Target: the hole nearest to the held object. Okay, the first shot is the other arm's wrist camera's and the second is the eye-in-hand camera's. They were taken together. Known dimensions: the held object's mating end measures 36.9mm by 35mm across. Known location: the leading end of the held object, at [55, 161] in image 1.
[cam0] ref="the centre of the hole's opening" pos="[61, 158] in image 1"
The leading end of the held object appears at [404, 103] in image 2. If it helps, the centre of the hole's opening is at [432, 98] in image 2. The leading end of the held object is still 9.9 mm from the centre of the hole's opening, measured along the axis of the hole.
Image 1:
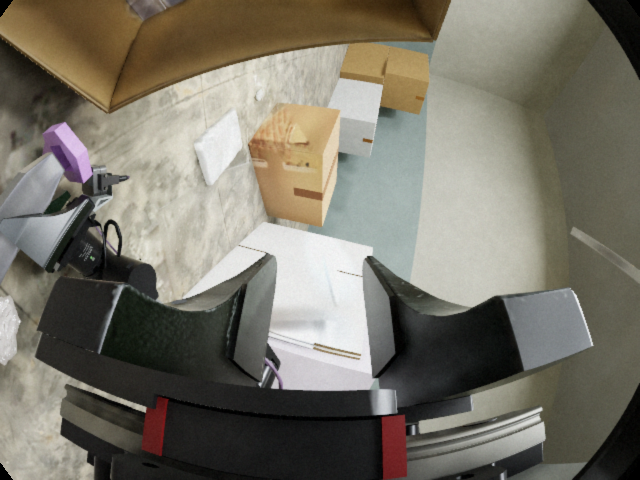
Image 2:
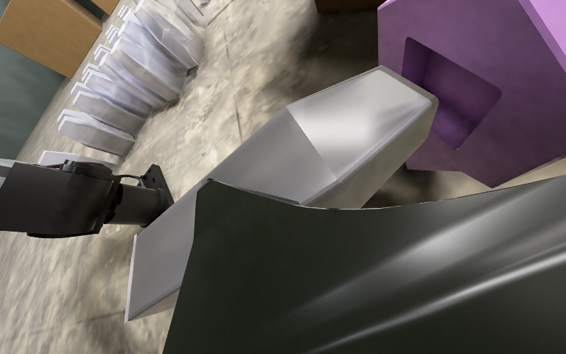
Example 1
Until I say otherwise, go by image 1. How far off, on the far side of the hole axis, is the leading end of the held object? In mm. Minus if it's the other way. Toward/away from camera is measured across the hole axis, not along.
-3.1
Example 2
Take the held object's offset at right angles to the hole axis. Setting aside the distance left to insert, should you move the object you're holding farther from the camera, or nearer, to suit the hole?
Farther
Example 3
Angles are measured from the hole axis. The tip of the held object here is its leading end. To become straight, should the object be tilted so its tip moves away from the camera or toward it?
It should be tilted so its tip moves away from the camera.
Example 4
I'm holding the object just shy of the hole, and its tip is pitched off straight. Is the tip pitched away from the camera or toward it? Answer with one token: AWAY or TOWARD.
TOWARD
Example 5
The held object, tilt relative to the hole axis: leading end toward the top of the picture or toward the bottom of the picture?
up
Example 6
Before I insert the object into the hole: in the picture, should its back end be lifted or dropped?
Lifted
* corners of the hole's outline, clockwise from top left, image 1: [49, 146], [60, 145], [75, 171], [63, 170]
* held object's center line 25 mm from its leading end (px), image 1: [42, 176]
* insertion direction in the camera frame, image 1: [0.25, -0.76, 0.60]
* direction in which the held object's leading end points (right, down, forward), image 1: [0.28, -0.79, 0.54]
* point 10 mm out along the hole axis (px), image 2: [409, 111]
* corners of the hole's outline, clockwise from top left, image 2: [406, 34], [505, 91], [455, 151], [398, 101]
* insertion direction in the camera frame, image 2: [0.82, -0.50, -0.29]
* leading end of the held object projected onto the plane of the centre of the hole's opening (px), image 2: [427, 89]
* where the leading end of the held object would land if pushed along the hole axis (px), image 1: [60, 156]
